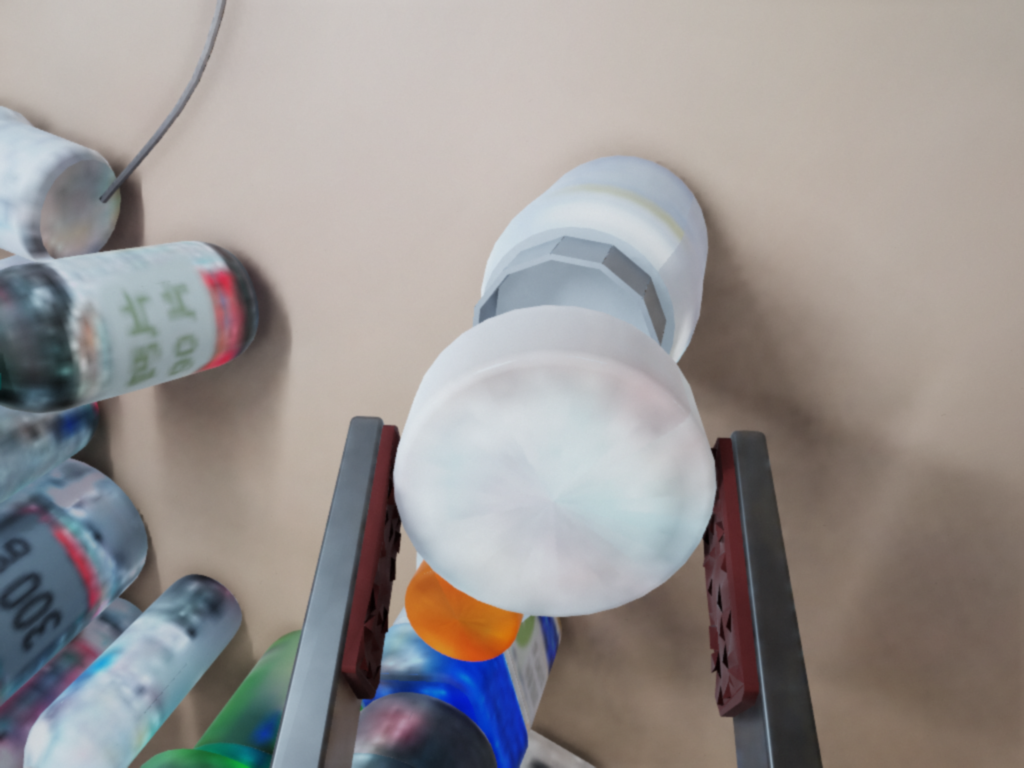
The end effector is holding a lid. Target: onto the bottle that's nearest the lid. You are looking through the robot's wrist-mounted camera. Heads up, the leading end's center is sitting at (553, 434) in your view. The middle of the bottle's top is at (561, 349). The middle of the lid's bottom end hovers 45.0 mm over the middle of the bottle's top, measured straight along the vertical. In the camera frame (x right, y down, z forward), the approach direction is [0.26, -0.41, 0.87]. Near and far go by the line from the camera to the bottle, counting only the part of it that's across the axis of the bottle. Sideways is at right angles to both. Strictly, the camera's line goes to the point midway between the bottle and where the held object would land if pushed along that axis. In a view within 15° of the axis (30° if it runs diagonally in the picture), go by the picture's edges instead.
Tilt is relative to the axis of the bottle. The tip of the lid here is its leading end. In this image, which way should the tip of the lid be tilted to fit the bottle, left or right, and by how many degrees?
Right, 12 degrees
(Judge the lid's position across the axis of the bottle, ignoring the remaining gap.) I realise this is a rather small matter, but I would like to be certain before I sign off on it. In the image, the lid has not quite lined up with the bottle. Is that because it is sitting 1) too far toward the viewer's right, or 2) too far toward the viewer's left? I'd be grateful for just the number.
1
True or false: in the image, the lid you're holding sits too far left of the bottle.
False
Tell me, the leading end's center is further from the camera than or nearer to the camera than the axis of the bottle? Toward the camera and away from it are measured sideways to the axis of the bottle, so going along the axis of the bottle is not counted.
nearer
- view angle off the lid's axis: 32 degrees
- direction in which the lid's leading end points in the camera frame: [0.05, -0.47, 0.88]
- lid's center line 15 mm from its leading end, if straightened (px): (533, 477)
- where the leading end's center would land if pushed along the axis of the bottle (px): (594, 343)
